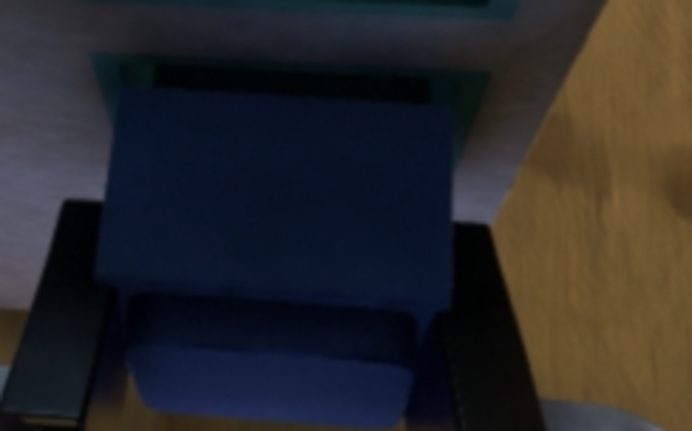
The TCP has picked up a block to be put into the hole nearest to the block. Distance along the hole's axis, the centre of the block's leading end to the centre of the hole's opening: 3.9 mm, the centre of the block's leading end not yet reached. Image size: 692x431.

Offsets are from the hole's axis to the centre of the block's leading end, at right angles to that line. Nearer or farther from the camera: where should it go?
farther

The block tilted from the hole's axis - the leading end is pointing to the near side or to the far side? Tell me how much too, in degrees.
far side, 5°

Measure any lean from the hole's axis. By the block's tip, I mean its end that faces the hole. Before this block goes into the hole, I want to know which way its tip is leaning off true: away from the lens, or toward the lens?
Away from the lens

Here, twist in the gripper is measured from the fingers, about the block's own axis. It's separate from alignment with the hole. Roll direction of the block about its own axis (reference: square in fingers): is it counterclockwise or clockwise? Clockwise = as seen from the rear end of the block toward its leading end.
counterclockwise

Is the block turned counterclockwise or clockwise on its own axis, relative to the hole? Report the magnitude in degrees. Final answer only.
counterclockwise, 1°

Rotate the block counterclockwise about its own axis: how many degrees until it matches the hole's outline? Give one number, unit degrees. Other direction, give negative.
-1

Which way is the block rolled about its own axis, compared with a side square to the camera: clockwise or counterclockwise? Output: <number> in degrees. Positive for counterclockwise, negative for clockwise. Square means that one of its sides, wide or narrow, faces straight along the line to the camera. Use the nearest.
2

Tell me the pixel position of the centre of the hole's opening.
(287, 127)

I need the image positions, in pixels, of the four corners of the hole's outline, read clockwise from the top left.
(116, 62), (463, 79), (429, 182), (145, 167)

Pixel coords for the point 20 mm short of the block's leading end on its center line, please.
(271, 350)

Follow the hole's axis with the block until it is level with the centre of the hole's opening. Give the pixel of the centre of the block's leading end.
(286, 122)

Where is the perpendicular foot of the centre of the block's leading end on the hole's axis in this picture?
(285, 163)
